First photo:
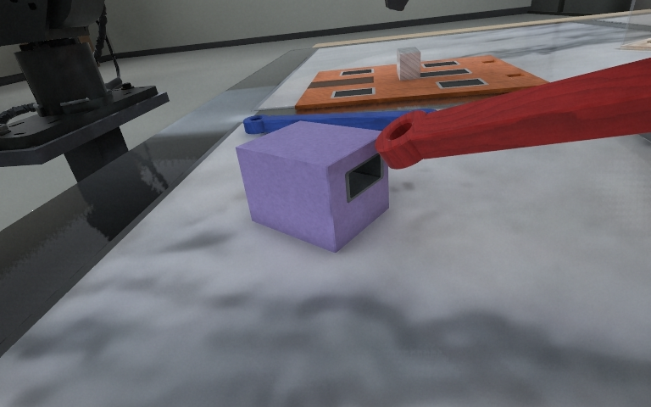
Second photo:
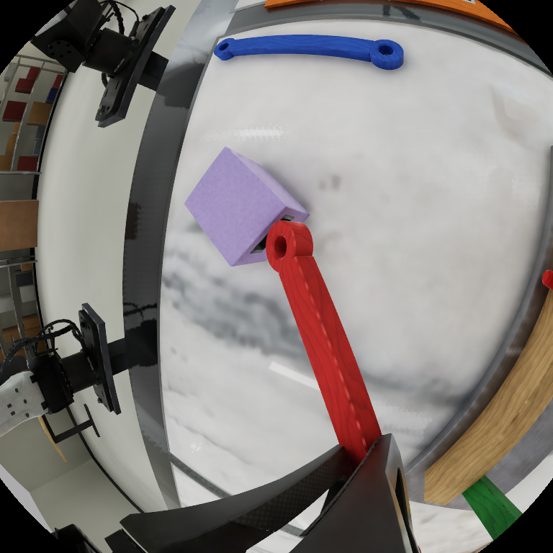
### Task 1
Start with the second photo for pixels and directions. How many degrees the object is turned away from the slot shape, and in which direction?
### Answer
24° counterclockwise
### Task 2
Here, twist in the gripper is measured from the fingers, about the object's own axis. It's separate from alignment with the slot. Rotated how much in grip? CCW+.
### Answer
+25°
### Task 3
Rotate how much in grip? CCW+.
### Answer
-25°
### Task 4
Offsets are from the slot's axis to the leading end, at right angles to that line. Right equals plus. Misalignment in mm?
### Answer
5.3 mm
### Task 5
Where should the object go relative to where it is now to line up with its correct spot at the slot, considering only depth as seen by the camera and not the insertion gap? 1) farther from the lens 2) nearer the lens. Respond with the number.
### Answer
1
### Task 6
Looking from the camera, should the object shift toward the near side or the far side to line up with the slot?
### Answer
Far side
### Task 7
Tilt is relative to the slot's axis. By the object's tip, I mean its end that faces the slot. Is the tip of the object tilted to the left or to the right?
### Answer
The tip is tilted to the right.
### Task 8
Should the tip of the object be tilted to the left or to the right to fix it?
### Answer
The tip should be tilted to the left.
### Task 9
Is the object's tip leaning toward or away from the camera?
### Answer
It's leaning away from the camera.
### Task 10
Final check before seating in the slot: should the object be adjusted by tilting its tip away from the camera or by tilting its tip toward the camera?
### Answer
It should be adjusted by tilting its tip 15° toward the camera.
